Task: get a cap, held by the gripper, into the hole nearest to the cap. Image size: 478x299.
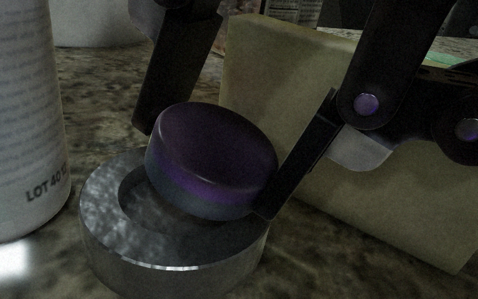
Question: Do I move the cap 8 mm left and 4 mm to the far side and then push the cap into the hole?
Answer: Not yet. Swing the cap's top 13.6° left and 7.1° to the far side, pivoting on its leading end. Then make that move, and slide it straight in.
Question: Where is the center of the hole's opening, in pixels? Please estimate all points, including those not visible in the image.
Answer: [181, 191]
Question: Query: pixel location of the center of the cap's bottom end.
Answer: [206, 171]
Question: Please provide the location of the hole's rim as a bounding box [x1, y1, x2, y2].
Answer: [117, 157, 240, 235]
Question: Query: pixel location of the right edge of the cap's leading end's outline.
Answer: [261, 186]
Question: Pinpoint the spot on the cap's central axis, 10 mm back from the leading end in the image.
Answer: [217, 148]
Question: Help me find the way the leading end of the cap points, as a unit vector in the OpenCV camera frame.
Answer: [-0.39, 0.73, 0.57]
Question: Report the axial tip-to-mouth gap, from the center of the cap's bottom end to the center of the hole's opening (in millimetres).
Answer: 12 mm
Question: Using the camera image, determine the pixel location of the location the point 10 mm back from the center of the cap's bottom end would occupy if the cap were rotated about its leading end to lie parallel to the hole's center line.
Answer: [209, 144]
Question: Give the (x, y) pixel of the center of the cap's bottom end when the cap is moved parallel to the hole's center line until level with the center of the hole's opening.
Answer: [202, 199]
